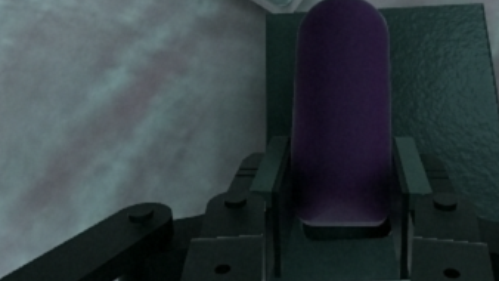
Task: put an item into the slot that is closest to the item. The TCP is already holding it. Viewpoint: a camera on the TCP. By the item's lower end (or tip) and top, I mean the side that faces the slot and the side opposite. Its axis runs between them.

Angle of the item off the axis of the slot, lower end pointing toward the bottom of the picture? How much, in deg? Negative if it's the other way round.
0
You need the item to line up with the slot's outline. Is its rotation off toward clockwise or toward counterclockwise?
It's off toward clockwise.
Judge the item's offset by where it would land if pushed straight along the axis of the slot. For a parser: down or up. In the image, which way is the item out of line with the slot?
up
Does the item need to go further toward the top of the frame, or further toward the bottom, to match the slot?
Further toward the bottom
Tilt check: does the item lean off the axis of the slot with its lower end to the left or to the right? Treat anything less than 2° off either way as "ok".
ok
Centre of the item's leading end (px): [343, 124]
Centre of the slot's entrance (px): [343, 137]
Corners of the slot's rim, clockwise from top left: [296, 48], [380, 44], [396, 237], [300, 241]
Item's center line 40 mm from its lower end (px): [341, 83]
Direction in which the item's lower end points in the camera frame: [0.05, 0.35, 0.94]
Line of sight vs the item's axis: 15°
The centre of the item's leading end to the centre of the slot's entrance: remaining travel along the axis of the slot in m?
Can't tell exactly when looking along the axis: about 0.0000 to 0.0170 m. A side view would help.
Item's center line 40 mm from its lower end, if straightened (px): [343, 84]
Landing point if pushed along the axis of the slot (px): [343, 131]
